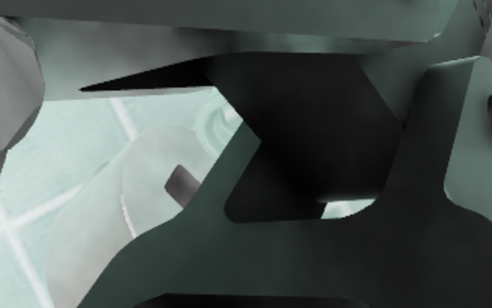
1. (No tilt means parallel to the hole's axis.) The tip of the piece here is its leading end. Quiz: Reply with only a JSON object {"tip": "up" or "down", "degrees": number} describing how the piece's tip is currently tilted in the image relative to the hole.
{"tip": "up", "degrees": 25}
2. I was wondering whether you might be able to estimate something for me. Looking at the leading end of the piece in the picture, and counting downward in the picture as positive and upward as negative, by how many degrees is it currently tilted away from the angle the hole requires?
-25°
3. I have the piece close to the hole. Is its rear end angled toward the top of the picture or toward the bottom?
Bottom
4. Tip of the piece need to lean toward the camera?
Yes
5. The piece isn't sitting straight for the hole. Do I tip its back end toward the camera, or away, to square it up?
Away
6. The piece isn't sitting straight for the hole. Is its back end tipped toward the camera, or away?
Toward
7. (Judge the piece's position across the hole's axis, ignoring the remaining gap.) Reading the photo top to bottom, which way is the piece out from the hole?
Toward the top
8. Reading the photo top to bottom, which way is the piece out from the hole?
Toward the top
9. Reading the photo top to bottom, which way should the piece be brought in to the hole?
Toward the bottom
